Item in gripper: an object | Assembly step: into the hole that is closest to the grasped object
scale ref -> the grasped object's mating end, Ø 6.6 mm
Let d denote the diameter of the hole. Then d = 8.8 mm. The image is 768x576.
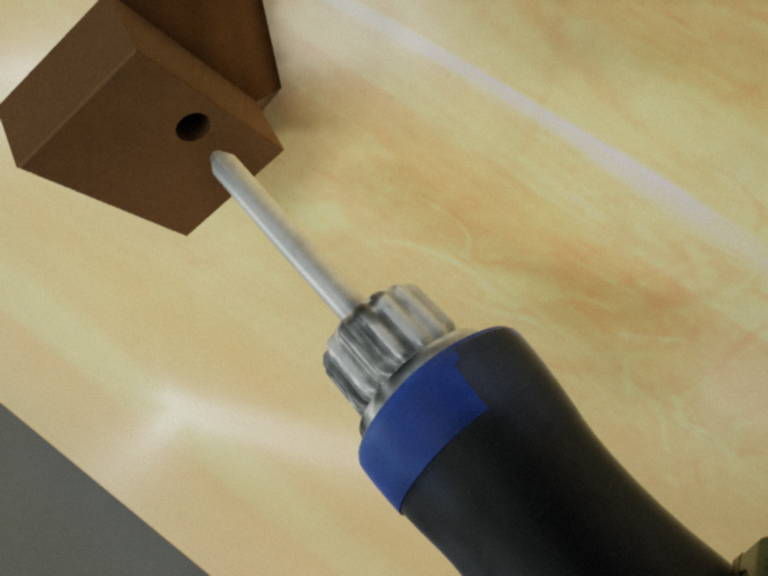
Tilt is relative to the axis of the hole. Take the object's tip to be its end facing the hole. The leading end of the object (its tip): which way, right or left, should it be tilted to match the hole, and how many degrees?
Right, 9.4°
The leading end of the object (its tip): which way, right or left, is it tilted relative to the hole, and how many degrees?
Left, 9.4°
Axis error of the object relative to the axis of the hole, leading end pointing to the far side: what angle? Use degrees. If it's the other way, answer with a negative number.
2.4
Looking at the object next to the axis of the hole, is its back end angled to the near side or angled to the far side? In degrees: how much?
2.4° to the near side
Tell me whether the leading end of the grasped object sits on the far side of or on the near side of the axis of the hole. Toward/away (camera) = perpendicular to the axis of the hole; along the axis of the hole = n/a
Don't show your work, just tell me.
Near side
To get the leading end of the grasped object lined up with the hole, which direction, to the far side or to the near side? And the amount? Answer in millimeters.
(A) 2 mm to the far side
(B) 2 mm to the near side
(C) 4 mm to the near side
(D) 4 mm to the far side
D
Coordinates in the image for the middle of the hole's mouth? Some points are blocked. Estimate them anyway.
(193, 127)
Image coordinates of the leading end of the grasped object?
(216, 155)
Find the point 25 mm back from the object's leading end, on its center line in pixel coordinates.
(274, 224)
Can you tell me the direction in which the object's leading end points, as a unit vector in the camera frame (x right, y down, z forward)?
[-0.60, -0.67, 0.44]
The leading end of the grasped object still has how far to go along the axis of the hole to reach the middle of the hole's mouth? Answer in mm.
15 mm
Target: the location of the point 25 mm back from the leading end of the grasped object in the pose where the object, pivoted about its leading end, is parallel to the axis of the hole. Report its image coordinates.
(258, 237)
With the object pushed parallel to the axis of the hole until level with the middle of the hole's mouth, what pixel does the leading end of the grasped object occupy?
(194, 112)
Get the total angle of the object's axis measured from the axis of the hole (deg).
9.7
